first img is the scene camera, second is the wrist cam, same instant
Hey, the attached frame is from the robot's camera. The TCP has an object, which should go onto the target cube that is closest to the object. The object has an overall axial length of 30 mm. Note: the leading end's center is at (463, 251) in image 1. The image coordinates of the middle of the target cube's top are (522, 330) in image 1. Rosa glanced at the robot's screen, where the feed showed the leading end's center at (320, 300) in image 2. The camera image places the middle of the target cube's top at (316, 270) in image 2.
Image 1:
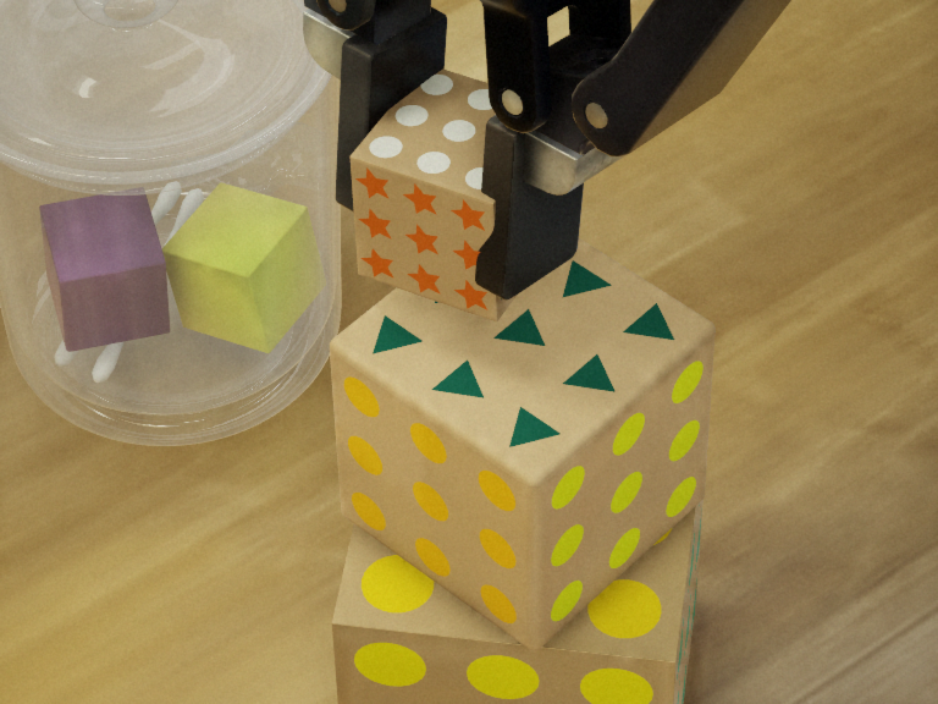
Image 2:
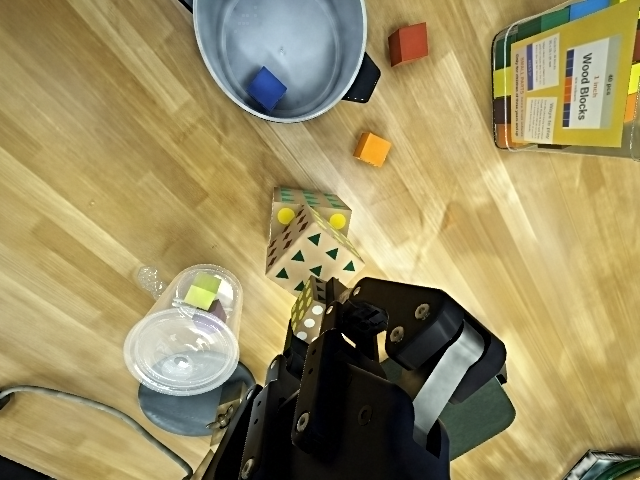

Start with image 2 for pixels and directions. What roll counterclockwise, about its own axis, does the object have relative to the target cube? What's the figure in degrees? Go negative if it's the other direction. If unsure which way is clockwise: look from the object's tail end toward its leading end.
14.8
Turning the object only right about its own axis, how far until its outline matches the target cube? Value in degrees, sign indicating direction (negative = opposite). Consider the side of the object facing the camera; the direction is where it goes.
14.8
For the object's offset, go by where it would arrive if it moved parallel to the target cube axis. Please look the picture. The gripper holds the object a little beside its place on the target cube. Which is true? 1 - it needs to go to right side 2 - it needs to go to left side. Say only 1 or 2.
1
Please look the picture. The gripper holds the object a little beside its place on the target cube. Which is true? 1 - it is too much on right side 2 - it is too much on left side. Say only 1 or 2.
2
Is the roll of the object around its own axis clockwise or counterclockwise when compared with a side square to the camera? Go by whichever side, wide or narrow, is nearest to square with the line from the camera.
clockwise
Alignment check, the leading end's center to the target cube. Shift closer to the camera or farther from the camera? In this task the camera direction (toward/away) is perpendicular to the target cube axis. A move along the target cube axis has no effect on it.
closer
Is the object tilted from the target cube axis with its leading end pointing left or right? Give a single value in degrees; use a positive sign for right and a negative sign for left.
4.0
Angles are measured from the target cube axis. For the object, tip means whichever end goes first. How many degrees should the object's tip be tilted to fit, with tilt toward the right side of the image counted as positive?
-4.0°
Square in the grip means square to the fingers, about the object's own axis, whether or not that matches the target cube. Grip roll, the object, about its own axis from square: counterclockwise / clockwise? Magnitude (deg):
counterclockwise, 14.0°
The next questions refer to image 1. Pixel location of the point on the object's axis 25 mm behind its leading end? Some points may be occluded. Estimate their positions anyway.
(459, 150)
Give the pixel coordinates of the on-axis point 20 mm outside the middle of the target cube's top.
(522, 259)
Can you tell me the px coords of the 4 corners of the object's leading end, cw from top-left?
(431, 181), (568, 227), (497, 324), (356, 276)
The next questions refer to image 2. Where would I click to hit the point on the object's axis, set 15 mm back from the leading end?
(322, 313)
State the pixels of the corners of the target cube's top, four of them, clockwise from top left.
(314, 221), (366, 265), (318, 313), (264, 276)
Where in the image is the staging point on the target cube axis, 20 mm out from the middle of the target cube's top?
(320, 284)
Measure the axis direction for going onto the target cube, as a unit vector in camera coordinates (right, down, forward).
[-0.15, -0.35, 0.92]
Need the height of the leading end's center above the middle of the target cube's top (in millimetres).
21.7 mm
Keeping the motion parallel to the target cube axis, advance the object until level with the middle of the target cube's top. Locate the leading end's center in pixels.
(315, 284)
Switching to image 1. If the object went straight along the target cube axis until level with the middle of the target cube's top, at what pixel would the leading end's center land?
(464, 329)
